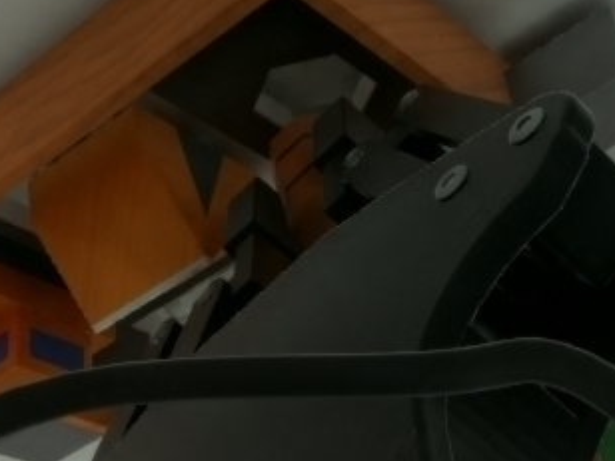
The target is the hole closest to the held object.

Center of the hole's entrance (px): [314, 98]
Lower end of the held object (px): [314, 150]
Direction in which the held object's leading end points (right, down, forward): [-0.24, -0.59, 0.77]
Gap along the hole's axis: 2.5 mm
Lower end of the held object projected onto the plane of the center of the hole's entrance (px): [312, 138]
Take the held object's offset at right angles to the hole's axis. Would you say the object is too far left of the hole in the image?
Yes
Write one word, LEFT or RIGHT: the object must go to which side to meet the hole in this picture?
RIGHT
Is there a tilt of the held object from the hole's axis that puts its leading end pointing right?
No
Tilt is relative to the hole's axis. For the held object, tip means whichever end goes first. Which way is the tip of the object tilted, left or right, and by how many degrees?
Left, 6 degrees
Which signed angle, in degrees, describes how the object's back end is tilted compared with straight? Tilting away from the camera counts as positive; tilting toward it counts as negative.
-17°
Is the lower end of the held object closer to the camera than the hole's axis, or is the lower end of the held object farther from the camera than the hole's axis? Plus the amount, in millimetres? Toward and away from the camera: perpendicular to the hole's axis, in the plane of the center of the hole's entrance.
Farther, 10.2 mm
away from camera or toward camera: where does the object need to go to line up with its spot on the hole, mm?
toward camera, 10.2 mm
